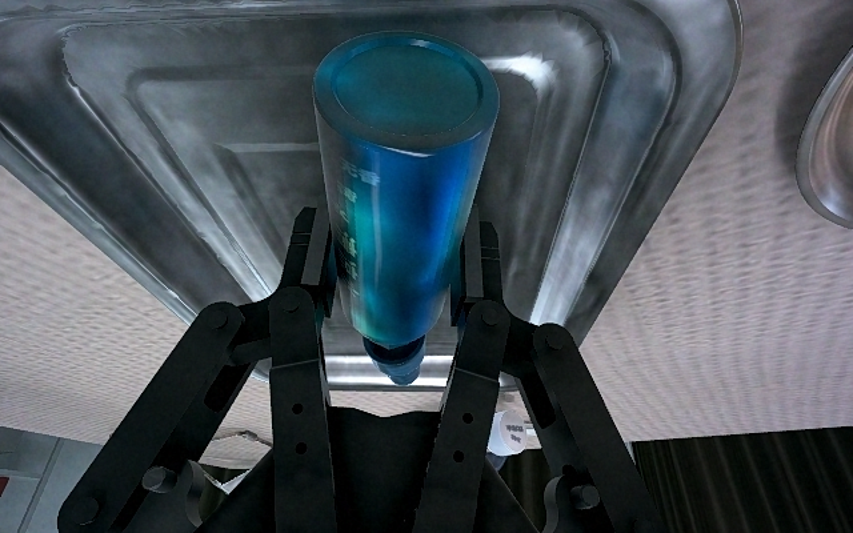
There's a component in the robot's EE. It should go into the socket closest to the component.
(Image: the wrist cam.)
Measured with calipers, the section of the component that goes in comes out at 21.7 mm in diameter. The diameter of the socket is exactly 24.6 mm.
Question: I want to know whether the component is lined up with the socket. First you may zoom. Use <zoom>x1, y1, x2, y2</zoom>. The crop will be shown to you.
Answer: <zoom>280, 210, 470, 400</zoom>
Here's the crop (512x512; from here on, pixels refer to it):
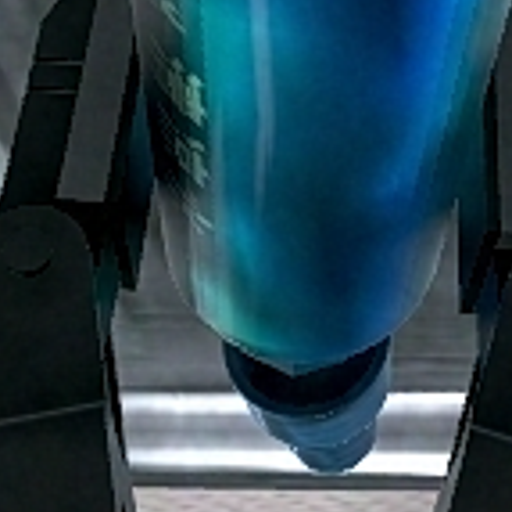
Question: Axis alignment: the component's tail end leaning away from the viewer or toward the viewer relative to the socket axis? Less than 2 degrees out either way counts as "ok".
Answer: Toward
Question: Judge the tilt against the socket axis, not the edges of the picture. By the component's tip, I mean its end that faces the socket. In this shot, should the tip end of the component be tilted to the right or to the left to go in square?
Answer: It should be tilted to the right.
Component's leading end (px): (298, 308)
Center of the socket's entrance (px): (305, 337)
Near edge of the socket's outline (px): (324, 403)
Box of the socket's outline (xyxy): [234, 272, 376, 406]
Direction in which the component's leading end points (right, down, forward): [-0.09, 0.52, 0.85]
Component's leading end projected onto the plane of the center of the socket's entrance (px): (307, 338)
